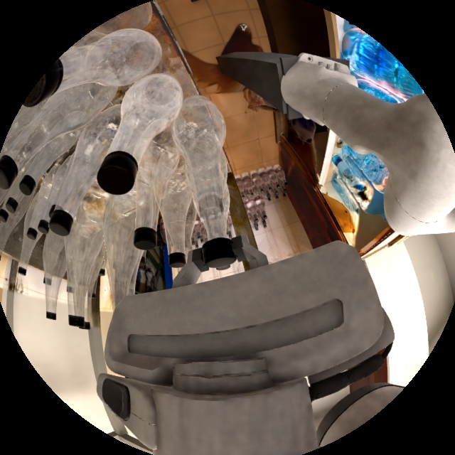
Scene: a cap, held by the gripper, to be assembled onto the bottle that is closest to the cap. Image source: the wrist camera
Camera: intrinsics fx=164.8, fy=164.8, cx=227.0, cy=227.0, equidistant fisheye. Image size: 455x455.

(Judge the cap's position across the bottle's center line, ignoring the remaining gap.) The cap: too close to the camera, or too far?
Too far
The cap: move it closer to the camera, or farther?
Closer
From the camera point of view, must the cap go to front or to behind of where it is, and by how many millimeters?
To front, 12 mm
